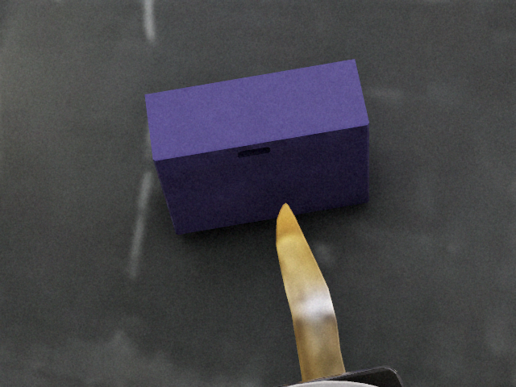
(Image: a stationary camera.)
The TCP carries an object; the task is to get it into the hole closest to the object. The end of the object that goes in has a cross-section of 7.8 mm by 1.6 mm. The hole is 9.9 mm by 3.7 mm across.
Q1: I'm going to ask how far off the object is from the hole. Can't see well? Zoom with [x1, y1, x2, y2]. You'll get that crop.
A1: [130, 70, 370, 310]
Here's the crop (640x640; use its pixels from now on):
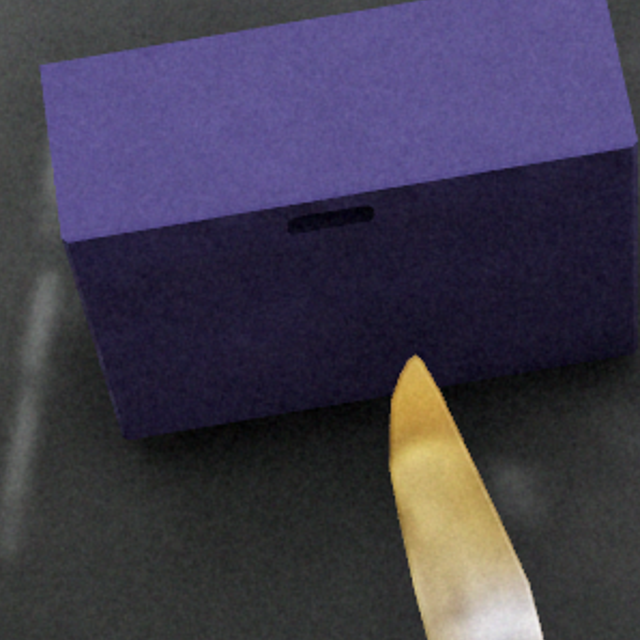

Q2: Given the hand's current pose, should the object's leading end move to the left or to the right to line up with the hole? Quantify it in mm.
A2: Left, 6.1 mm

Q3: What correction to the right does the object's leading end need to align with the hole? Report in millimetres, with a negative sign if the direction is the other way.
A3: -6.1

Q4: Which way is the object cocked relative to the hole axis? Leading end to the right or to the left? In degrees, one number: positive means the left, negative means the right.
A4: 1

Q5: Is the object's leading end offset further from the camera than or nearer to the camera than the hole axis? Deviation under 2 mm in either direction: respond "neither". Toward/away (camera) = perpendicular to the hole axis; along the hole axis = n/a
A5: Nearer

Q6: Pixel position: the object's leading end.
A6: (411, 354)

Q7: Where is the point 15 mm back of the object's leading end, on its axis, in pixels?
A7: (436, 481)

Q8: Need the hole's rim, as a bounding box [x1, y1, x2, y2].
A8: [286, 205, 375, 233]

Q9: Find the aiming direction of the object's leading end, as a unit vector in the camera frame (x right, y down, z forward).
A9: [-0.17, -0.87, 0.46]

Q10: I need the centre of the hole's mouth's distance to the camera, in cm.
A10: 37.2 cm

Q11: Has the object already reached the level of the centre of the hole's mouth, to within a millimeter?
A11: No

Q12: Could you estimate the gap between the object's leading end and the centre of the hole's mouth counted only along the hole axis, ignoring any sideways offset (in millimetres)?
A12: 19.9 mm

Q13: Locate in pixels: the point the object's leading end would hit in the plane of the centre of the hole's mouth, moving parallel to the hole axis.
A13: (382, 194)

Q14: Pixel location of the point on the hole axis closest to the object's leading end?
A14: (357, 378)
